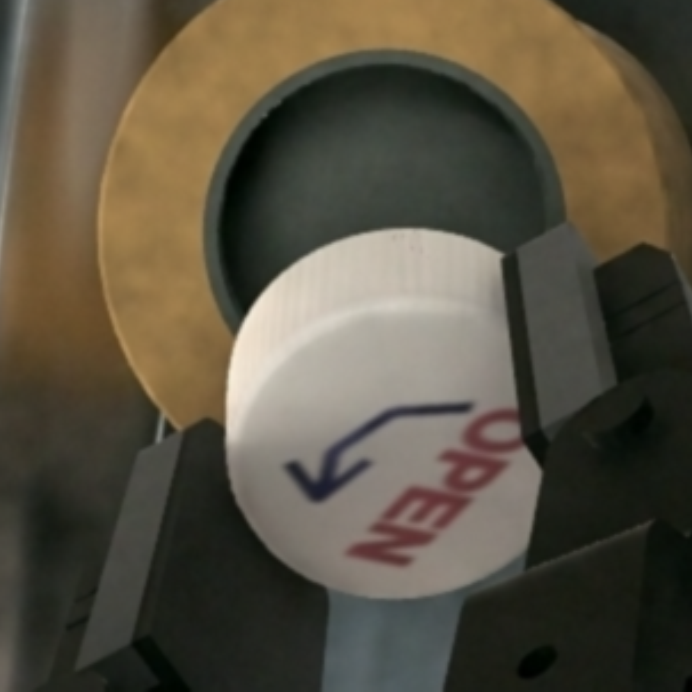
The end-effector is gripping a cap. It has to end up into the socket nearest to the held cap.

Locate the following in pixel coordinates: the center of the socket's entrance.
[386, 233]

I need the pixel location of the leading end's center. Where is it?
[401, 382]

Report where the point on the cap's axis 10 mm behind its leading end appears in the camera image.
[408, 443]

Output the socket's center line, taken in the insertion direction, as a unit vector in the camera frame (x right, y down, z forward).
[-0.07, -0.05, 1.00]

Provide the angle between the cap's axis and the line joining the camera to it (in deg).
32

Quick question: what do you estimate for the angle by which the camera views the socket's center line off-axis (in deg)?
4

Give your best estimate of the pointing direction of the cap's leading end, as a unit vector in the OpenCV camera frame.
[-0.09, -0.45, 0.89]

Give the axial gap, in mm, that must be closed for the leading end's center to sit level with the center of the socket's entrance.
Unclear when looking along the axis: about 1 to 22 mm. A side view would help.

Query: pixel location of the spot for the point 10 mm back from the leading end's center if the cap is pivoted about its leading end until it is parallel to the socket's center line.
[405, 398]

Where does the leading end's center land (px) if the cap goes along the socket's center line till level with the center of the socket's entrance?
[396, 360]

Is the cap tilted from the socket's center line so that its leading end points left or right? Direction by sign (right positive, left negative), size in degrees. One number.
-2

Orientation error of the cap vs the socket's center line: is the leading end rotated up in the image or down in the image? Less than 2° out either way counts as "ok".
up

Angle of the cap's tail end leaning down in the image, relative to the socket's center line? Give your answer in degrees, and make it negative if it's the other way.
24

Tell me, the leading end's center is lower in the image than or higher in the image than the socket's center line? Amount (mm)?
12.7 mm lower

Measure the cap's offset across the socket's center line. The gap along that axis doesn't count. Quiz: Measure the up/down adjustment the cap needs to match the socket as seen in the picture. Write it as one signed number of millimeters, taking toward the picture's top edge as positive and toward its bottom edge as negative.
+12.7 mm

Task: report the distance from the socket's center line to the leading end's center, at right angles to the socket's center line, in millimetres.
12.8
